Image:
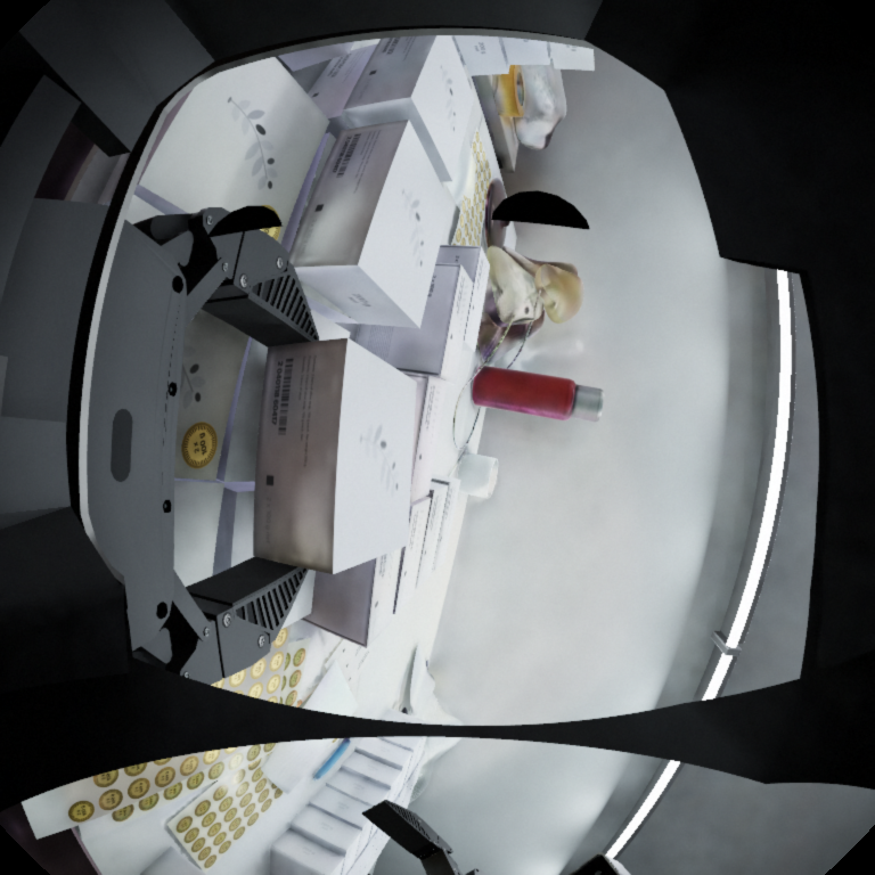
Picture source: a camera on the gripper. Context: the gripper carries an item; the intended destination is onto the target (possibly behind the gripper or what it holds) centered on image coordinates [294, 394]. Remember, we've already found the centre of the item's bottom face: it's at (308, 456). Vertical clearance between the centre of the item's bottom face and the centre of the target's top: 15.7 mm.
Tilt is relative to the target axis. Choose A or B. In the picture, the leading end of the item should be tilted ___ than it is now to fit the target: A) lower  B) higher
B
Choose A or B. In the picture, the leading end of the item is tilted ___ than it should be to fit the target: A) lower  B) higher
A
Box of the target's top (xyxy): [223, 282, 350, 482]
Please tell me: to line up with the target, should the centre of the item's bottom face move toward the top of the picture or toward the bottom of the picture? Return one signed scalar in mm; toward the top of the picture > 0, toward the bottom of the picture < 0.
+32.6
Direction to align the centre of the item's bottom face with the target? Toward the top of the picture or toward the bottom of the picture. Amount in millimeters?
Up, 32.6 mm
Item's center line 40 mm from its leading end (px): (370, 459)
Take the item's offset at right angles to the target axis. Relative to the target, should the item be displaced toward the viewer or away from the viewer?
Toward the viewer
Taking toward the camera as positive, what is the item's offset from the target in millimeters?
-4.7 mm
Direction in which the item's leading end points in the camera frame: [-0.95, -0.02, 0.30]
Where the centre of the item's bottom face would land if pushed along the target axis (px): (287, 450)
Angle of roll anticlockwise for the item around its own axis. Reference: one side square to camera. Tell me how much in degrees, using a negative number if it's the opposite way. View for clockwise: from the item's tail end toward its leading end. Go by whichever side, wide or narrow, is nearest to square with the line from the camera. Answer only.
-1
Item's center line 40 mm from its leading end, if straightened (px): (369, 471)
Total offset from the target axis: 33.0 mm
